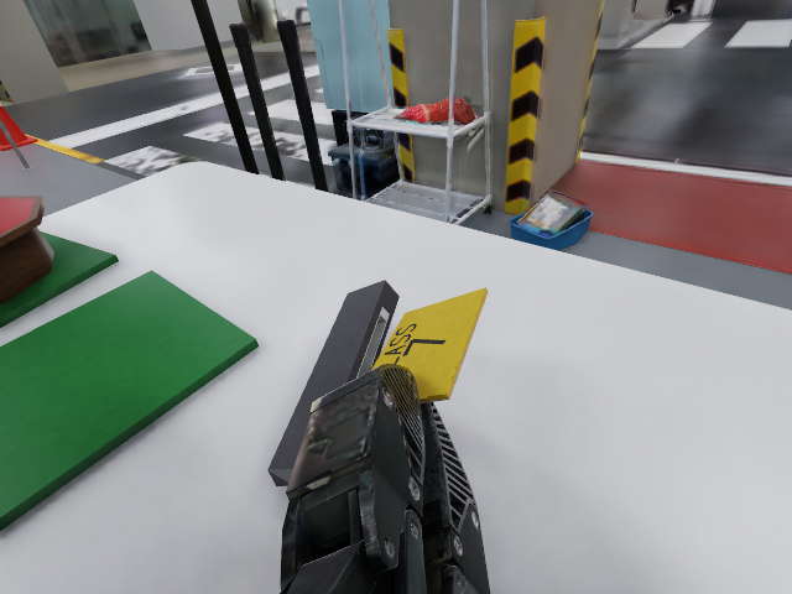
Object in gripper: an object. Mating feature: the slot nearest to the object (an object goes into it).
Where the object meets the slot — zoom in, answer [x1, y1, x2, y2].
[230, 220, 510, 500]
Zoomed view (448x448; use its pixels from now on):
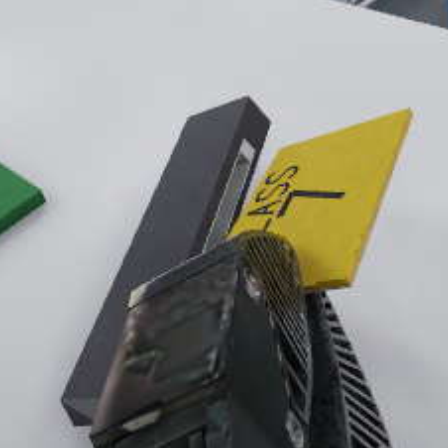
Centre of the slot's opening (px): [213, 247]
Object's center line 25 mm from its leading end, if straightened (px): [308, 204]

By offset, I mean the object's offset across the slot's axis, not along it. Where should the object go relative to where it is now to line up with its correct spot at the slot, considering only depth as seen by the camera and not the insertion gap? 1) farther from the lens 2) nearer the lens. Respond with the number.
2

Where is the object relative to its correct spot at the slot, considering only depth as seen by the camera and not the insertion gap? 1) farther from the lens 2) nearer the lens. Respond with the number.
1
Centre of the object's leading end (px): [241, 219]
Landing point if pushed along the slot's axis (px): [216, 225]
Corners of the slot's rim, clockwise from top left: [240, 151], [250, 162], [179, 366], [165, 355]

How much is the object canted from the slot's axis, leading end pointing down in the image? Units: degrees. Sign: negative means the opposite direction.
0.8

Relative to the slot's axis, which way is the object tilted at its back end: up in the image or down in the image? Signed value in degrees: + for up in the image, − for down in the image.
0.8
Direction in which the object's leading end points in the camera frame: [-0.78, 0.27, 0.57]
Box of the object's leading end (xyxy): [186, 147, 284, 312]

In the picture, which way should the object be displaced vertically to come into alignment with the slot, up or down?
Down

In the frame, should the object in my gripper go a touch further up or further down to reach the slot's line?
down

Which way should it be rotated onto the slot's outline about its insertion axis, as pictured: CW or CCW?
CCW

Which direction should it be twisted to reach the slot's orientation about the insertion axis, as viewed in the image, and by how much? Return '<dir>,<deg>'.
counterclockwise,12.7
